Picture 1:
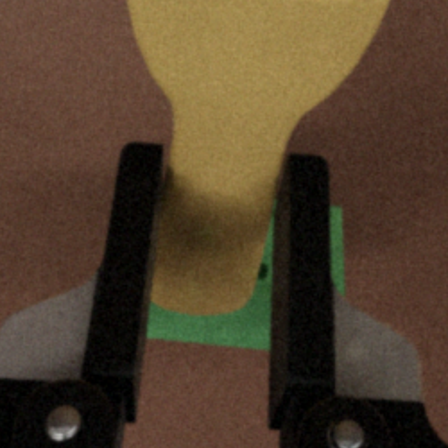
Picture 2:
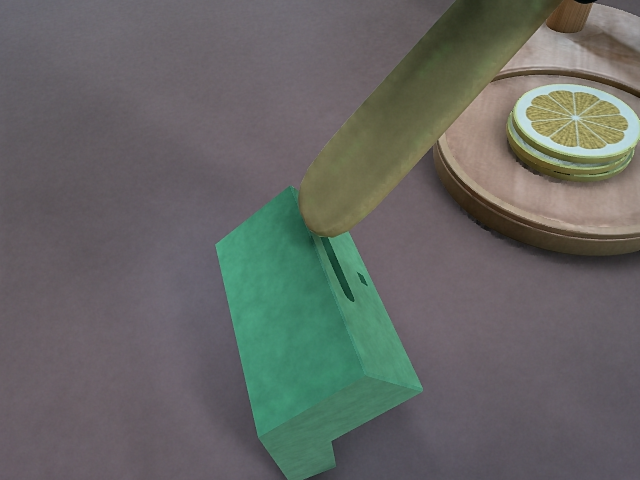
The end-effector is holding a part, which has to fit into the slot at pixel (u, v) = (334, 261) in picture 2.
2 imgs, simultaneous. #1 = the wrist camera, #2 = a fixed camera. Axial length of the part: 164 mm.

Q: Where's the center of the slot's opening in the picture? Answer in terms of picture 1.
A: (220, 267)
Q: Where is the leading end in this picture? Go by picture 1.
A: (195, 308)
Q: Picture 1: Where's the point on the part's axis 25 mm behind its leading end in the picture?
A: (202, 279)
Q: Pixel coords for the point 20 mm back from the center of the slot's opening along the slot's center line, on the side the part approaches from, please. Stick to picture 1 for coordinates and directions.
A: (234, 228)
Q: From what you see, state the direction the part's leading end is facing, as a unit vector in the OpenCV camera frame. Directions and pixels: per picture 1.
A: [-0.15, 0.46, 0.88]
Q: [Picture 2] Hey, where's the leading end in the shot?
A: (305, 221)
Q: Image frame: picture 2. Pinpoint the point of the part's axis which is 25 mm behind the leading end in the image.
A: (372, 146)
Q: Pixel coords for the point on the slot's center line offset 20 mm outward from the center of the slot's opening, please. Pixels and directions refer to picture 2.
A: (395, 218)
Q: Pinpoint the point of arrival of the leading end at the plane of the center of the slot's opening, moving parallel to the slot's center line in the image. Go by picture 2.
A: (298, 226)
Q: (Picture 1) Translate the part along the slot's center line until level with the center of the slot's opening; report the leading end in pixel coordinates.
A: (194, 312)
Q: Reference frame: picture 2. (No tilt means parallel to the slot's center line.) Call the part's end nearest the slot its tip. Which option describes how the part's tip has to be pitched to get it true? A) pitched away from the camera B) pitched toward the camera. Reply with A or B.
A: B
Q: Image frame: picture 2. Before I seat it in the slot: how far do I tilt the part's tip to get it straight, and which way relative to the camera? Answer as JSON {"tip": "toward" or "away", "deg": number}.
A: {"tip": "toward", "deg": 6.1}
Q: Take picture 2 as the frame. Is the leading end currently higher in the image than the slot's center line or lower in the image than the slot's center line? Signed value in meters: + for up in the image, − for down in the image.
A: +0.0129
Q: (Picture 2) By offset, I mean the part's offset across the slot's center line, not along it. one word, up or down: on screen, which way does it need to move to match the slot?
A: down
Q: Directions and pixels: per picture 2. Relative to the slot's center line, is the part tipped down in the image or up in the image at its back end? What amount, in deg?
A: 9.7° up
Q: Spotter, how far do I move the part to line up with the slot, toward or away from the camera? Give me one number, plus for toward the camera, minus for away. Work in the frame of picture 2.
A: -6.9 mm
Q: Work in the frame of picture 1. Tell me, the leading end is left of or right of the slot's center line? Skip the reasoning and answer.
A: Left
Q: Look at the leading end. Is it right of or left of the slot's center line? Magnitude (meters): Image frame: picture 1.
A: 0.0026 m left
